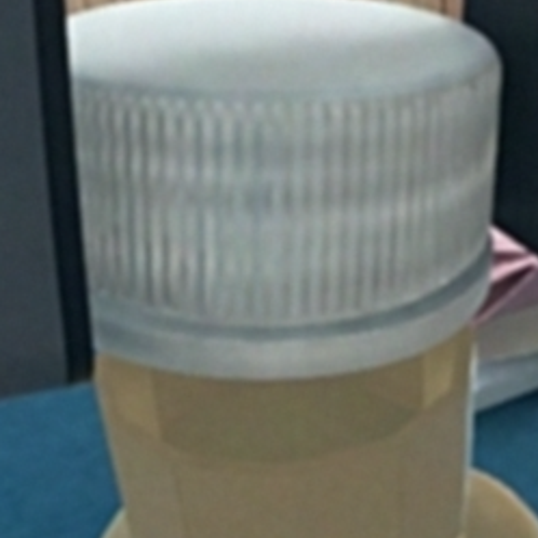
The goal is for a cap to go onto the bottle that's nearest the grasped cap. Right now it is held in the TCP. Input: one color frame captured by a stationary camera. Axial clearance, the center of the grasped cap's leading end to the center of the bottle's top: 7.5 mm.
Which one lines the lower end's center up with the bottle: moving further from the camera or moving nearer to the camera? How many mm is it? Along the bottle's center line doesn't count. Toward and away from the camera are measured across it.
Nearer, 3 mm
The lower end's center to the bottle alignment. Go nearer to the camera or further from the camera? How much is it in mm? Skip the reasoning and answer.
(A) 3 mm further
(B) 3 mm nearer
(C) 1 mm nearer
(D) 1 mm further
B
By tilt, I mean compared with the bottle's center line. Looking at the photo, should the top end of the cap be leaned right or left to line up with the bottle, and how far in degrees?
Left, 5.6°
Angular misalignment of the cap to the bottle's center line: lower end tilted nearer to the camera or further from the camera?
Nearer
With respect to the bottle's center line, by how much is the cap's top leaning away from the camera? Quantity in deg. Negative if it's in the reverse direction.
1.9
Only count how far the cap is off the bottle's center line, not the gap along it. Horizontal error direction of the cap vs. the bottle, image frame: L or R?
L
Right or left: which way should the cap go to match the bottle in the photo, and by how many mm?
Right, 1 mm
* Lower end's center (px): [259, 255]
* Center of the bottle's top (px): [282, 349]
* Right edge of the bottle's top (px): [473, 329]
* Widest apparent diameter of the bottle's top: 383 px
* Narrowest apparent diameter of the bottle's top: 216 px
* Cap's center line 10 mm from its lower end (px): [260, 139]
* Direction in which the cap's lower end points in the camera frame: [0.00, 0.90, 0.44]
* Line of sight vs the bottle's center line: 56.6 degrees
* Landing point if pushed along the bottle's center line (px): [267, 332]
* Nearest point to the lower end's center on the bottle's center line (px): [274, 271]
